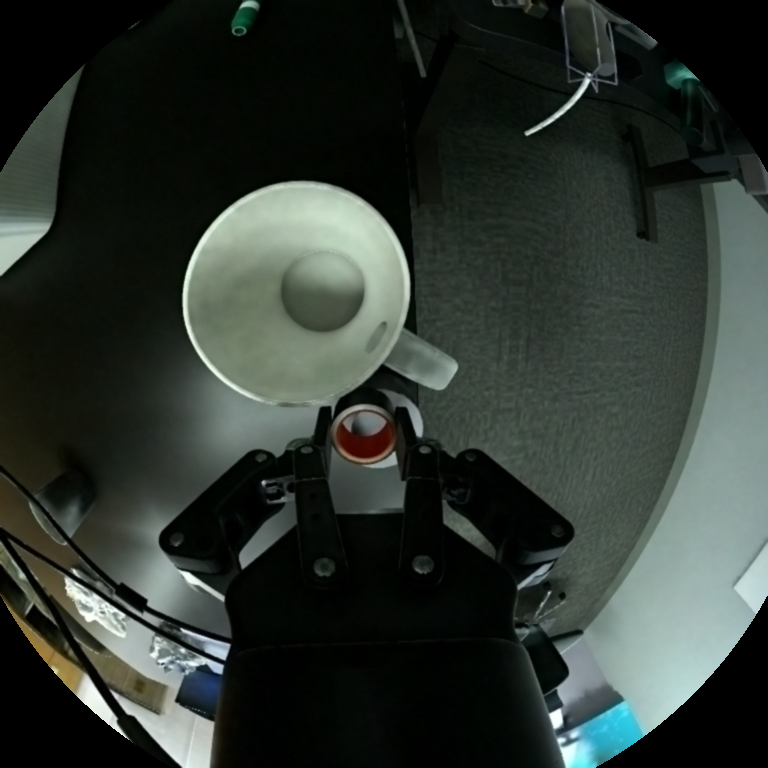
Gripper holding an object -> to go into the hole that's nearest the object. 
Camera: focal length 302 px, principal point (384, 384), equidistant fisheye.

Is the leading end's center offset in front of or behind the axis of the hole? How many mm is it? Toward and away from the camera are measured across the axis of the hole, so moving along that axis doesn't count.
17.7 mm in front

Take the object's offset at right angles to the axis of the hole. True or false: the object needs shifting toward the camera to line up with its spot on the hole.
False

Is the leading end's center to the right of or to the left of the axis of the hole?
Left

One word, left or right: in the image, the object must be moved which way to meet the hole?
right

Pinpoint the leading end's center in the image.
(364, 415)

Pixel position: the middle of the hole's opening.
(379, 431)

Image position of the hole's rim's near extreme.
(377, 405)

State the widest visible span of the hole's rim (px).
57

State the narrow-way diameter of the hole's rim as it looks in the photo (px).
50

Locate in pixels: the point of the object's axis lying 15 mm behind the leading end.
(364, 427)

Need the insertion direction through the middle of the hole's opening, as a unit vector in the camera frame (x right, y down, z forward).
[-0.08, -0.31, 0.95]

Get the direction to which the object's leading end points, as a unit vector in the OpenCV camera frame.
[-0.07, -0.31, 0.95]

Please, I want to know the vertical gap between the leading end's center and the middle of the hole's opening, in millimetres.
12.3

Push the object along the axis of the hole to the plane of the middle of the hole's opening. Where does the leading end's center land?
(364, 407)
